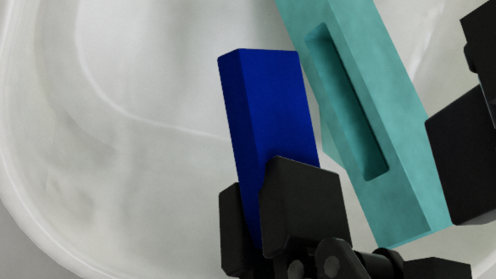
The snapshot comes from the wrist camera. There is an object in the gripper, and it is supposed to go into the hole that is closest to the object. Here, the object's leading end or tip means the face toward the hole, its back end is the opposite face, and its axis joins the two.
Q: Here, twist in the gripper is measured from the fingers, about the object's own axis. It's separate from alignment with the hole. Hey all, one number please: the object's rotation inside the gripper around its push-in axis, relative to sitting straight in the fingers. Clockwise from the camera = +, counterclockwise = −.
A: 16°

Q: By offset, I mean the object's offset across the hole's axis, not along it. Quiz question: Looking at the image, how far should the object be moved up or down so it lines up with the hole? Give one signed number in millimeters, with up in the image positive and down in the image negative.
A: +9.2 mm

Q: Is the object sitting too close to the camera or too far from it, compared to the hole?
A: Too close

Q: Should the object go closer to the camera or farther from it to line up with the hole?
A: Farther

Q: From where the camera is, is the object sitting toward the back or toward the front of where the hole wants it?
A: front

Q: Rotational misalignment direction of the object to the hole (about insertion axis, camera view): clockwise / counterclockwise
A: clockwise
